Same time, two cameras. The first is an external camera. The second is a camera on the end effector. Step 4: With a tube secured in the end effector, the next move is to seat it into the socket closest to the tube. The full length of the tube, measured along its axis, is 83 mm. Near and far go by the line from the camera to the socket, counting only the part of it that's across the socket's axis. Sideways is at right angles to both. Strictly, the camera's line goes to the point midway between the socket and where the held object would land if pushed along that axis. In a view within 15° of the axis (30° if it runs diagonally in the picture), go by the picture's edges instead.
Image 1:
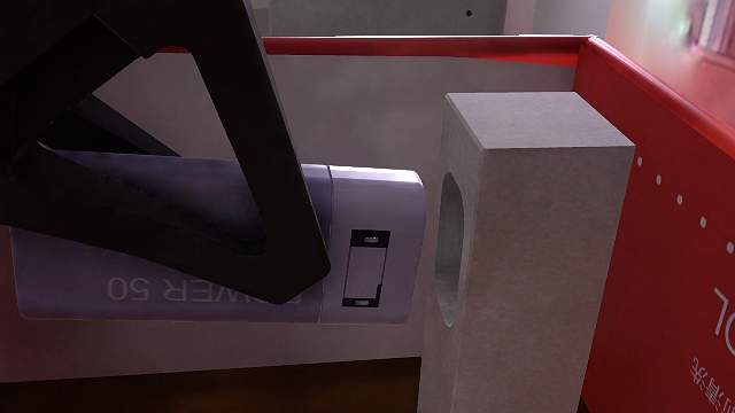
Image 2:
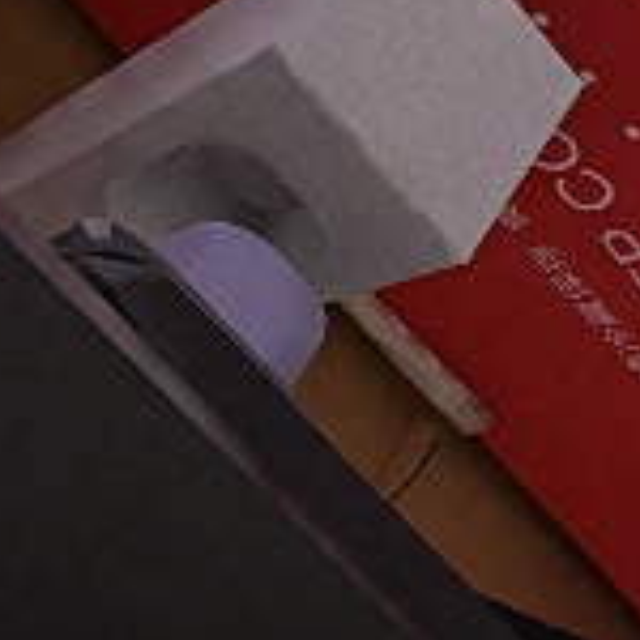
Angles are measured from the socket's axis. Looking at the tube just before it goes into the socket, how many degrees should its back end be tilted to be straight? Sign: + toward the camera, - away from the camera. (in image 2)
-4.8°
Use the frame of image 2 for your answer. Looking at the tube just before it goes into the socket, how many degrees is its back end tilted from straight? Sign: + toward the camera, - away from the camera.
+4.8°
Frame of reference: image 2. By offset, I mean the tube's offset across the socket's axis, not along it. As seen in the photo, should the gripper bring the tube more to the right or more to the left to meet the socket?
It should bring it more to the left.
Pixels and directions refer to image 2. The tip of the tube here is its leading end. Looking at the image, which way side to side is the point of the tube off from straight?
Left
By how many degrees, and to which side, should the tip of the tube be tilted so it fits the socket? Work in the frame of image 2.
2.4° to the right
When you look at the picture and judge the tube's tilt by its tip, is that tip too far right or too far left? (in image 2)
The tip is too far left.
